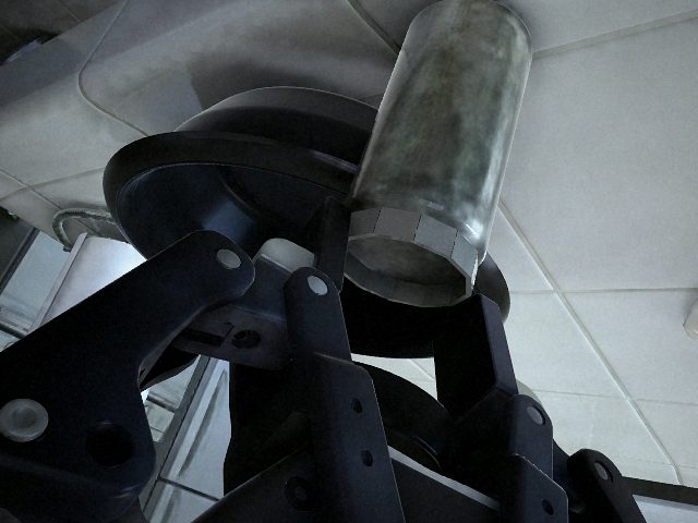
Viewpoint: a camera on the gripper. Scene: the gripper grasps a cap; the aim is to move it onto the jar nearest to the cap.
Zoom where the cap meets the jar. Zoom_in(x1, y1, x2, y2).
zoom_in(190, 183, 530, 523)
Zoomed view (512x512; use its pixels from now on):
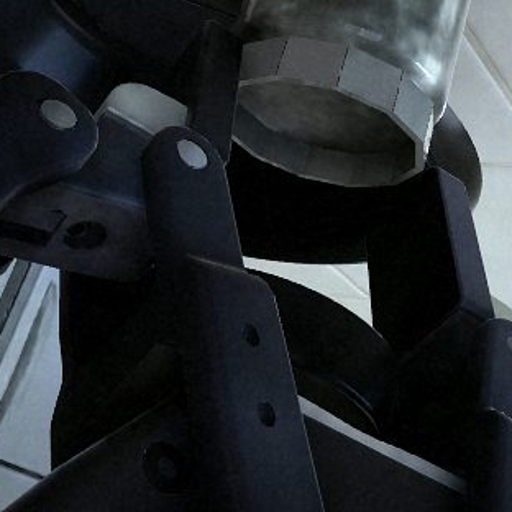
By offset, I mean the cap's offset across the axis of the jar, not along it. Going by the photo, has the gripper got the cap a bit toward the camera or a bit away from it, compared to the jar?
A bit toward the camera, 3.0 mm.
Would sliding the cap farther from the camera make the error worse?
No
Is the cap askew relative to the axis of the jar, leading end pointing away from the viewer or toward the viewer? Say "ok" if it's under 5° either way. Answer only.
away
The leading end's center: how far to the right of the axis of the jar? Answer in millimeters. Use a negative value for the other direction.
+0.2
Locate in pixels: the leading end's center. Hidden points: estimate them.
[257, 341]
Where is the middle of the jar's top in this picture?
[316, 136]
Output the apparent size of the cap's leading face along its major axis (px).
291
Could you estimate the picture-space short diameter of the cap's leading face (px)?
124
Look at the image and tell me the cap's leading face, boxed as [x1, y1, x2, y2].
[123, 260, 400, 409]
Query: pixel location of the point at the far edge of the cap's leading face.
[241, 394]
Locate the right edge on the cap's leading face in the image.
[397, 387]
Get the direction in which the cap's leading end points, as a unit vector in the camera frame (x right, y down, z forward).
[0.29, -0.74, 0.60]
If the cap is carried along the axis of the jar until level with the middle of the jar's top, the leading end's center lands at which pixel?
[319, 129]
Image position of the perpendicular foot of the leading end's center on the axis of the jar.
[255, 345]
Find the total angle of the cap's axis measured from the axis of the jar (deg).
12
